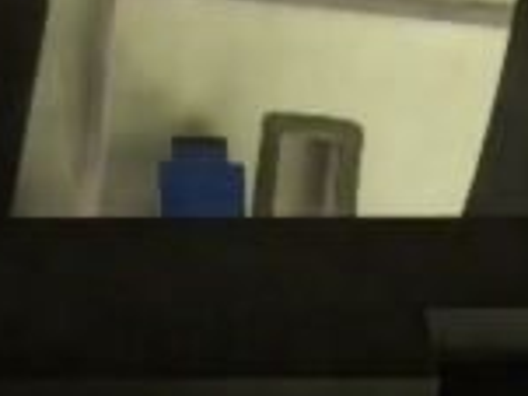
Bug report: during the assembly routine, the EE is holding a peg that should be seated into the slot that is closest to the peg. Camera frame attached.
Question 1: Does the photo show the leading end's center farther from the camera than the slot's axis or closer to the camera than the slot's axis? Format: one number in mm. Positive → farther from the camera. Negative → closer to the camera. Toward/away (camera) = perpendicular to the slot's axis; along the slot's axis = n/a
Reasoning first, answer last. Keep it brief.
Leading end at (197,211), slot at (303,218)
Gap along the axis ≈ 1.2 mm
Pushed straight in, it lands at (197,207)
Its miss has a component of 22.9 px closer to the camera
Scale that way ≈ 8.46 px/mm
Offset = 22.9 / 8.46 = 2.7 mm
Answer: -2.7
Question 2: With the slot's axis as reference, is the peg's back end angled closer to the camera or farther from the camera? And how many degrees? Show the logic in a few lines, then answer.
Leading end at (197,211)
10 mm back along its center line: (199,254)
If it were straight, that would be at (198,245)
The difference has a component of 9.6 px farther from the camera
At about 9.06 px/mm, that's 9.6 / 9.06 = 1.1 mm
Its back end leans asin(1.1 / 10) = 6° that way, so its leading end points closer to the camera
Answer: 6° farther
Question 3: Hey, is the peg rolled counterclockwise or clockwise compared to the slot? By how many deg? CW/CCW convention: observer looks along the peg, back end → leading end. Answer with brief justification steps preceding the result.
Across its leading end, its midline runs from (170,210) to (225,212)
Matched to the slot, that would run from (170,208) to (225,214)
So it's rolled about 5° counterclockwise
Answer: 5° counterclockwise
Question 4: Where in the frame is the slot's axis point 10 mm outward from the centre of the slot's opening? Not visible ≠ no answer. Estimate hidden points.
(311,252)
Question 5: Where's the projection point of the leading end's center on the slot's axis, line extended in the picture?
(304,222)
